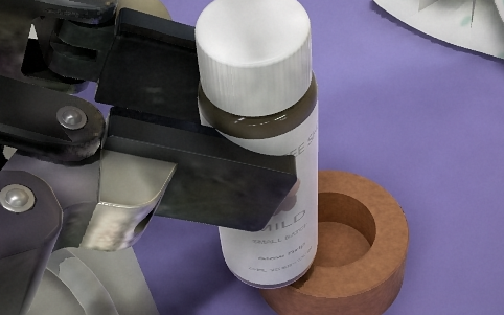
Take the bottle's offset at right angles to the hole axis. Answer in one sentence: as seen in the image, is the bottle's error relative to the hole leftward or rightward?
Its error is leftward.
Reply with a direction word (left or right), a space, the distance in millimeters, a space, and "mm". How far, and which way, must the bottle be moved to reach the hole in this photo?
right 16 mm
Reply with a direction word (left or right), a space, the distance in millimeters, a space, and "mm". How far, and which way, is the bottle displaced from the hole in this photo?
left 16 mm
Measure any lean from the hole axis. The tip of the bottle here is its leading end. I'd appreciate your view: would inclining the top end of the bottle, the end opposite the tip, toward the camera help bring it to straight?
No
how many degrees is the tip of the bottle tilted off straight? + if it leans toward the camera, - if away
-4°
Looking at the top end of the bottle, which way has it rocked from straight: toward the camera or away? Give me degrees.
Toward the camera, 4°
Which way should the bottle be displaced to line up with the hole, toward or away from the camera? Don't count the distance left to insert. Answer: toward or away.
away
